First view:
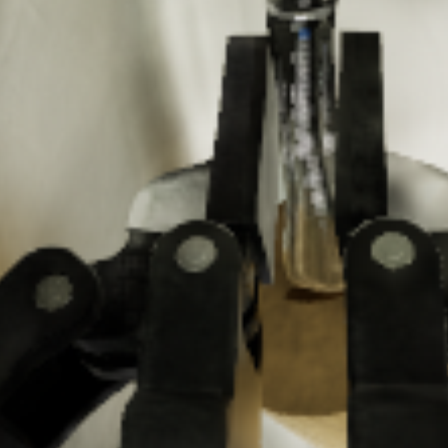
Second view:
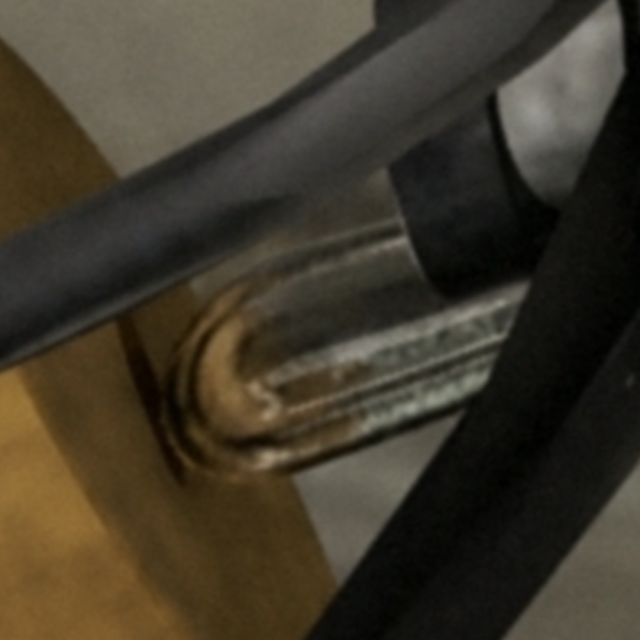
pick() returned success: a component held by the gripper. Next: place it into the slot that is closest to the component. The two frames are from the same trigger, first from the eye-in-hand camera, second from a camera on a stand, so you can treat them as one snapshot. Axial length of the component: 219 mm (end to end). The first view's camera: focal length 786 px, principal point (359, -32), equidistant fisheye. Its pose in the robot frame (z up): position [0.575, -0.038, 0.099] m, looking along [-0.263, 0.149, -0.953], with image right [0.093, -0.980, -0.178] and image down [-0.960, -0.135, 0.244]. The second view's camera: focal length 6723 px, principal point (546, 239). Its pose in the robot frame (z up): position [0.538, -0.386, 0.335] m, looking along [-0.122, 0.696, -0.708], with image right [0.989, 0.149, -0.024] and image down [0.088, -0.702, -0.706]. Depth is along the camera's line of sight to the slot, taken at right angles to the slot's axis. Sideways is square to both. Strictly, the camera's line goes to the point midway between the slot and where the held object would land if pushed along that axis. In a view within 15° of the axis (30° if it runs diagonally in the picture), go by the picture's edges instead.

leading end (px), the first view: (331, 289)
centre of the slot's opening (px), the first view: (323, 290)
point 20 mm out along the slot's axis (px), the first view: (292, 254)
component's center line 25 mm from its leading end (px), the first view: (325, 248)
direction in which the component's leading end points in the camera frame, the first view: [0.02, 0.74, 0.67]
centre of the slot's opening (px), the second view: (147, 386)
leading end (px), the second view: (167, 395)
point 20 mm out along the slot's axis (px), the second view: (354, 270)
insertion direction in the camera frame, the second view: [-0.86, 0.48, 0.15]
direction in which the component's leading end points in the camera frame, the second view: [-0.87, 0.27, 0.42]
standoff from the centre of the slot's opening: 1.7 mm
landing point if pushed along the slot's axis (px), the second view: (149, 405)
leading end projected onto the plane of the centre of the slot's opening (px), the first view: (333, 292)
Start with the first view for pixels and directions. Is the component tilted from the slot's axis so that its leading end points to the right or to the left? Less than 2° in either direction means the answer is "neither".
left
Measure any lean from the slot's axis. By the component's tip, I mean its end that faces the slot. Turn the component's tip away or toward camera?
toward
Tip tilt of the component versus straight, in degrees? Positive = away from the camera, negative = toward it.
+16°
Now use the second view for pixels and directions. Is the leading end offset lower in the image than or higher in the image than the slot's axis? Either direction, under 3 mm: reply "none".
none
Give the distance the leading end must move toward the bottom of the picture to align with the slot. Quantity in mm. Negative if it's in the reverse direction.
-1.4
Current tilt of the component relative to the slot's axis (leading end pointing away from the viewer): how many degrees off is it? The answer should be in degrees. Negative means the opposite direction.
+17
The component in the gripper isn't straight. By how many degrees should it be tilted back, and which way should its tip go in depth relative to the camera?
17°, tip toward the camera
